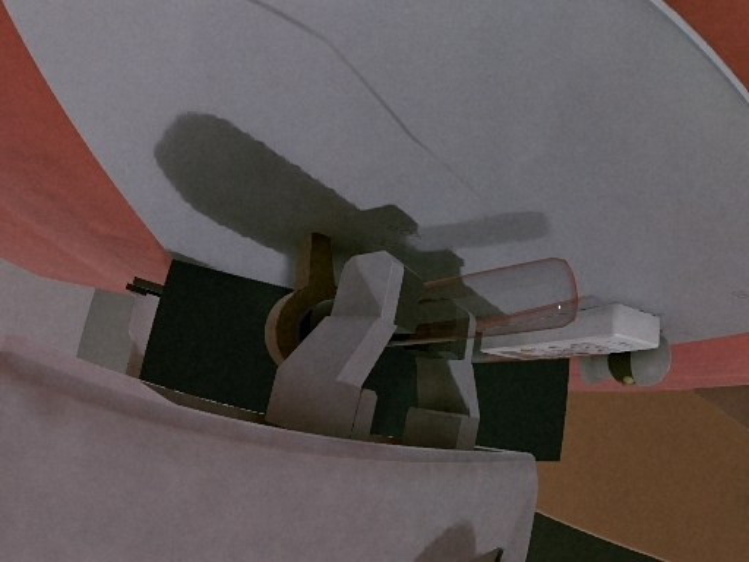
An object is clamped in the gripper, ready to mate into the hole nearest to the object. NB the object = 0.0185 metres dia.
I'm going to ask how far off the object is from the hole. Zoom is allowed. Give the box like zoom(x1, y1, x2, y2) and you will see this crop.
zoom(260, 190, 500, 430)
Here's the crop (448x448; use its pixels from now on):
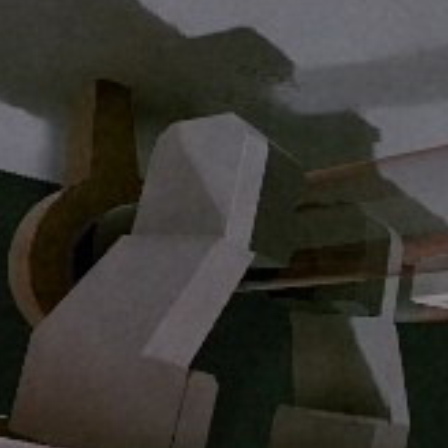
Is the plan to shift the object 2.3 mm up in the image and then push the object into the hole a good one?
No. That move goes the wrong way. Swing the object's back end 23° closer to the camera, pivoting on its leading end. Move the object 2.3 mm down in the image. Then push it straight in.
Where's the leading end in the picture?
(129, 253)
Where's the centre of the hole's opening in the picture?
(118, 265)
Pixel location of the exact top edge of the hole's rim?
(114, 218)
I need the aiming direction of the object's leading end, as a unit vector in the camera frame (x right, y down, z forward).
[-0.77, 0.17, 0.62]
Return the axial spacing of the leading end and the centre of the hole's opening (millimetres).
7.6
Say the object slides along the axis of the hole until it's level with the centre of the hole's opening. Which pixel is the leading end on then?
(115, 254)
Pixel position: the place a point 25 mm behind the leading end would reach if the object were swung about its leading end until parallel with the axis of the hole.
(184, 246)
